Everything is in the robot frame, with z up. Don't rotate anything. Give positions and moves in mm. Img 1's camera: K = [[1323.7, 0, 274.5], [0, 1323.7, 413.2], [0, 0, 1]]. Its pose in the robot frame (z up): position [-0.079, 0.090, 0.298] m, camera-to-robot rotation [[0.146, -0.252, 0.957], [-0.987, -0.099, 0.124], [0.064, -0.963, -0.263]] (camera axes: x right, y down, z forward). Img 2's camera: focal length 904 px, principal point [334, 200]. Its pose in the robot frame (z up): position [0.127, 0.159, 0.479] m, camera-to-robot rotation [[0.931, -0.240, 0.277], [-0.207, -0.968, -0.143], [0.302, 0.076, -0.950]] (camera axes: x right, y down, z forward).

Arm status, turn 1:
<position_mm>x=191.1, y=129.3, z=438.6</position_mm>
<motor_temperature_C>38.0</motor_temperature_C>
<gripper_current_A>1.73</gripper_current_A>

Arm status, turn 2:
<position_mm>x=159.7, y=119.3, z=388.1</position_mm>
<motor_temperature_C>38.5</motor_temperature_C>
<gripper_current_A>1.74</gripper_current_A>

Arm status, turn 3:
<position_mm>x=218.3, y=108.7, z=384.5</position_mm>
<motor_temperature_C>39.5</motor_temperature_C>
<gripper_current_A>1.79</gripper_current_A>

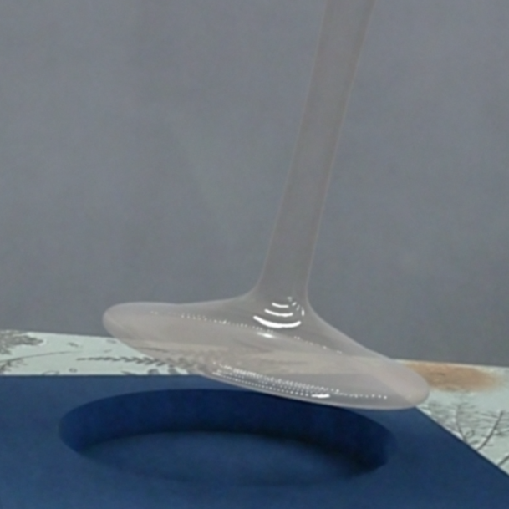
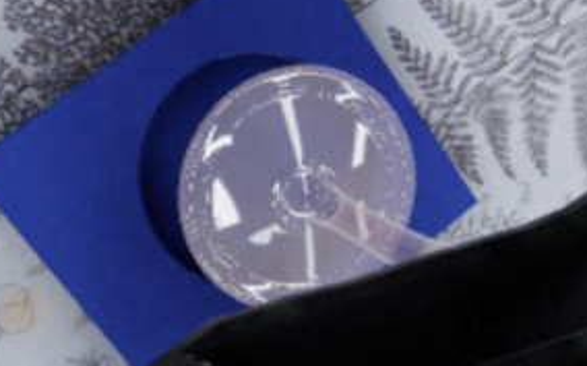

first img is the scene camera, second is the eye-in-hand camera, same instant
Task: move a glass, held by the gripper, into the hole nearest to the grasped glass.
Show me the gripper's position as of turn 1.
x=191.1, y=129.3, z=438.6
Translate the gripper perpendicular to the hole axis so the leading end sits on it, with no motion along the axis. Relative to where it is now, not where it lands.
x=-6.5, y=5.8, z=0.0
